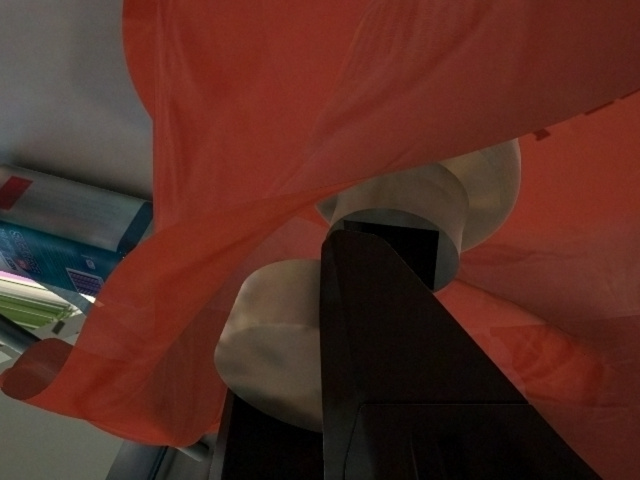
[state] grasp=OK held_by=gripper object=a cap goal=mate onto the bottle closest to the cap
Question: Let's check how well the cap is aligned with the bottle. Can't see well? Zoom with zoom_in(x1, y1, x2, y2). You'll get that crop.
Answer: zoom_in(190, 90, 540, 440)
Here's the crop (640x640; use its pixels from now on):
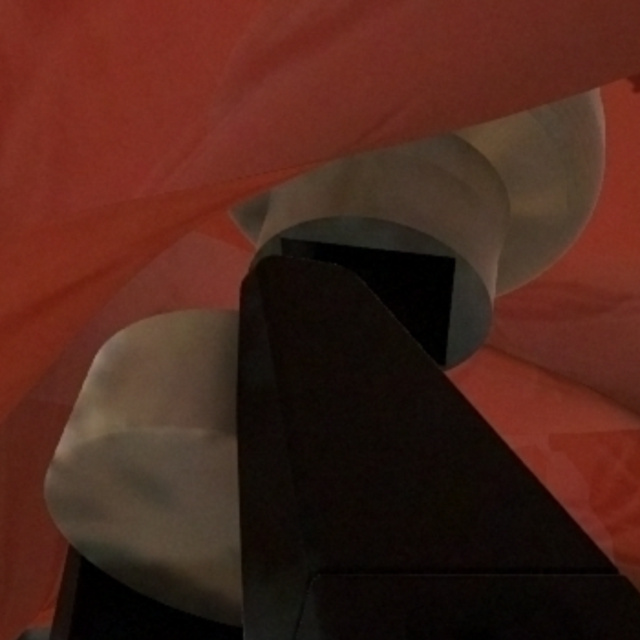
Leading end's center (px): [259, 429]
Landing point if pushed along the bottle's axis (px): [303, 274]
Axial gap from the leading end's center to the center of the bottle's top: 23.4 mm
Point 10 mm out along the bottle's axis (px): [352, 368]
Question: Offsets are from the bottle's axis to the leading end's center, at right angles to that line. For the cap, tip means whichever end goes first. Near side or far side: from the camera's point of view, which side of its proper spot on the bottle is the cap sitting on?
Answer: Near side
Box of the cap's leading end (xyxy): [89, 308, 441, 523]
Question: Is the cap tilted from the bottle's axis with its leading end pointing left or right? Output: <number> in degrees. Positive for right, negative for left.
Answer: -1
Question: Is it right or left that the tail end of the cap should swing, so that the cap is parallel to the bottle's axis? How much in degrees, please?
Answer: 1° left
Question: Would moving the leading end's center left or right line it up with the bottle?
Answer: Right
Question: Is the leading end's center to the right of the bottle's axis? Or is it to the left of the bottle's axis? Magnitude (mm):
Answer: 8.6 mm left
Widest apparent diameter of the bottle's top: 248 px
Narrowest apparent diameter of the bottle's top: 159 px
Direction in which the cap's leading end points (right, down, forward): [0.23, -0.72, 0.66]
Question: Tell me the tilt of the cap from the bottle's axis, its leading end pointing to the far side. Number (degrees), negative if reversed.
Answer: 1
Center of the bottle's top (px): [365, 305]
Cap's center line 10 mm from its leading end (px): [239, 508]
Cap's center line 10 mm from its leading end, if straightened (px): [237, 508]
